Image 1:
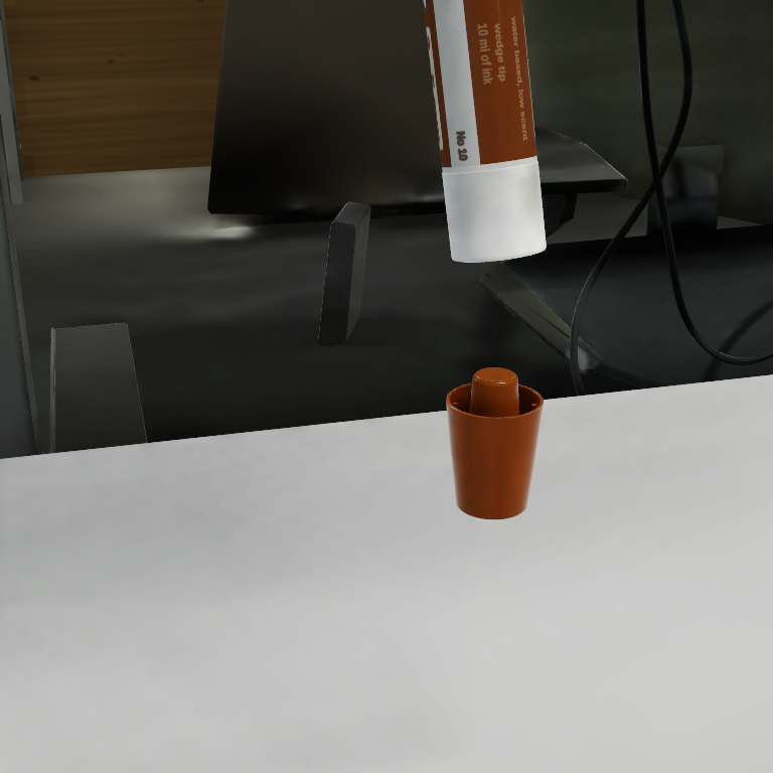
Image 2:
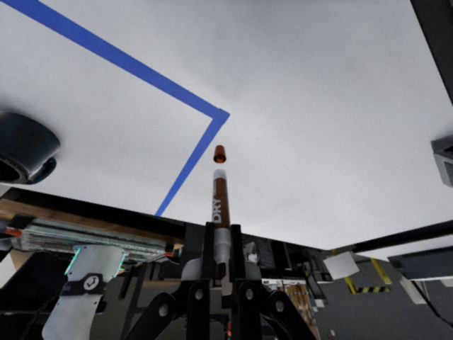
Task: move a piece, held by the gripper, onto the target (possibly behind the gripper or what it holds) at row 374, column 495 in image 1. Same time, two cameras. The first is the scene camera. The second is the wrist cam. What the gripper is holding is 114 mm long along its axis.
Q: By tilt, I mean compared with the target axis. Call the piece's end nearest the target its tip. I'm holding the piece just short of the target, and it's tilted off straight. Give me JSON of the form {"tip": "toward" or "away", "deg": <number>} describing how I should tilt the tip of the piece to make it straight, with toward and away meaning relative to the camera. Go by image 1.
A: {"tip": "away", "deg": 8}
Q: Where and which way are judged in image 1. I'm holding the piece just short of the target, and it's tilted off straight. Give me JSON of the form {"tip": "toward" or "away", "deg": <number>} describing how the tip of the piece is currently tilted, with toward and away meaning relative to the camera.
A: {"tip": "toward", "deg": 8}
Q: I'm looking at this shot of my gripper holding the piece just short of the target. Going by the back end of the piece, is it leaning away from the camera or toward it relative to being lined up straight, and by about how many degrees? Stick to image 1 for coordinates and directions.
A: Away from the camera, 8°
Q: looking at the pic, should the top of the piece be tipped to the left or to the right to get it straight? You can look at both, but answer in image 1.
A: right
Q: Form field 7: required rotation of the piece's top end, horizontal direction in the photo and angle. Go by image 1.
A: Right, 7°
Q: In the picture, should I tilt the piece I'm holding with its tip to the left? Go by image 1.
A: Yes
